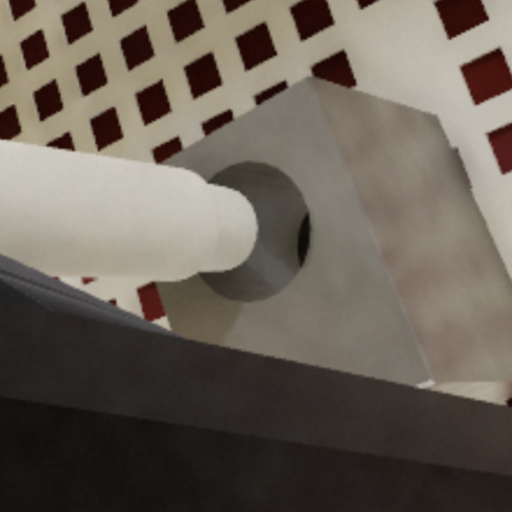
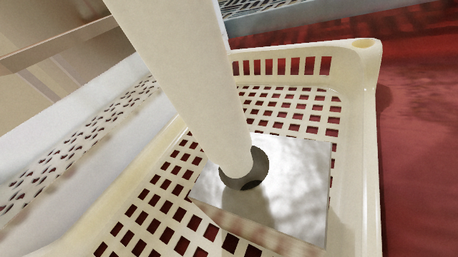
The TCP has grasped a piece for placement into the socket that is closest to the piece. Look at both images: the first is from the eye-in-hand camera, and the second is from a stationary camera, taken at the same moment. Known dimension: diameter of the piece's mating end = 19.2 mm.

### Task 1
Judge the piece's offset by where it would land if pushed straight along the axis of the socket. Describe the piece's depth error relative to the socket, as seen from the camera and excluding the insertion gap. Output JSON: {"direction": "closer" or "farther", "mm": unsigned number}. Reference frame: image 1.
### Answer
{"direction": "farther", "mm": 2.4}
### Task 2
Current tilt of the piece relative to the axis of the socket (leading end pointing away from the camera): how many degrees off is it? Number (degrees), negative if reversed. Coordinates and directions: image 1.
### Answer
-1
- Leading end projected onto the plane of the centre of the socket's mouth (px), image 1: (235, 231)
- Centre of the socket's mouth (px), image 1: (246, 231)
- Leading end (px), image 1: (221, 229)
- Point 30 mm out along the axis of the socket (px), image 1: (147, 218)
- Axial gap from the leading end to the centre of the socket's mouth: 4.5 mm
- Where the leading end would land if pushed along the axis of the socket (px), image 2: (239, 168)
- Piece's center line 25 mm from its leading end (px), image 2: (220, 127)
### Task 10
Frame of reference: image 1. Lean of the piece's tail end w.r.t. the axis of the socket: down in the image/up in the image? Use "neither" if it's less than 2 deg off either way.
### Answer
neither
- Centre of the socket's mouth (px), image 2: (243, 165)
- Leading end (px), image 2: (237, 163)
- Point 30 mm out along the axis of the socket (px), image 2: (225, 121)
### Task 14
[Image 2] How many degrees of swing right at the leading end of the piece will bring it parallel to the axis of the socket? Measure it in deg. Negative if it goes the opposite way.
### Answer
0
